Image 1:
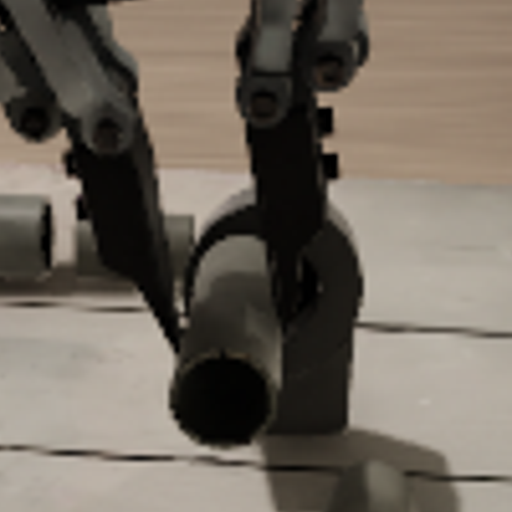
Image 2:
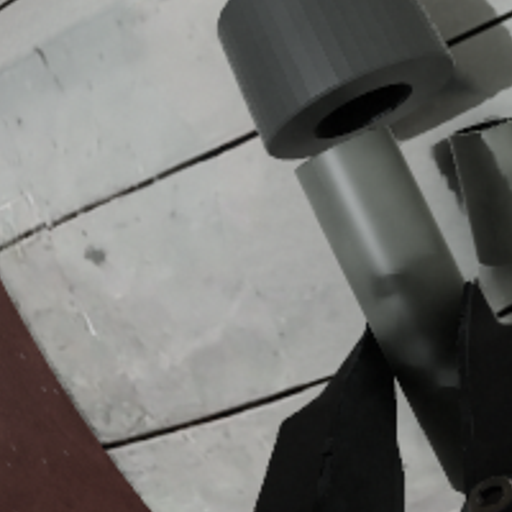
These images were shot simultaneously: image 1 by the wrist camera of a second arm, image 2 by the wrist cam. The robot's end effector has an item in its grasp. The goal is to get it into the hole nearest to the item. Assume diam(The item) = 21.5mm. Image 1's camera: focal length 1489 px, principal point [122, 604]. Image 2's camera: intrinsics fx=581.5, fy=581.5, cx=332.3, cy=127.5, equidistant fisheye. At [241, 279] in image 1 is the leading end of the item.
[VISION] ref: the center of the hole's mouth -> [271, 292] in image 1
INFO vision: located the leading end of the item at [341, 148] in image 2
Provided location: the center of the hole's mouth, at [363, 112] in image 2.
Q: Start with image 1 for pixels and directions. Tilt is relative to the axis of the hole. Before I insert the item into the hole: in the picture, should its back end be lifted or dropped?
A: Lifted
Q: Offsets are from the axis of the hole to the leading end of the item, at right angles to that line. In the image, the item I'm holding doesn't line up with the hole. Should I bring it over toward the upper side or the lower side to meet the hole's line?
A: lower
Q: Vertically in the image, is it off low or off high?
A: High
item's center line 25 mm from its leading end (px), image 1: [236, 313]
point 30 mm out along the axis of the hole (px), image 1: [268, 318]
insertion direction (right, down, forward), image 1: [0.12, -0.39, 0.91]
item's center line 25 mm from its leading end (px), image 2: [395, 258]
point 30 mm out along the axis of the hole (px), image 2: [425, 239]
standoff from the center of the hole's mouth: 6.0 mm
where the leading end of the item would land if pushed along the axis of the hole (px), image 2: [329, 123]
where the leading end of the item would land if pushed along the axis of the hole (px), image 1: [242, 274]
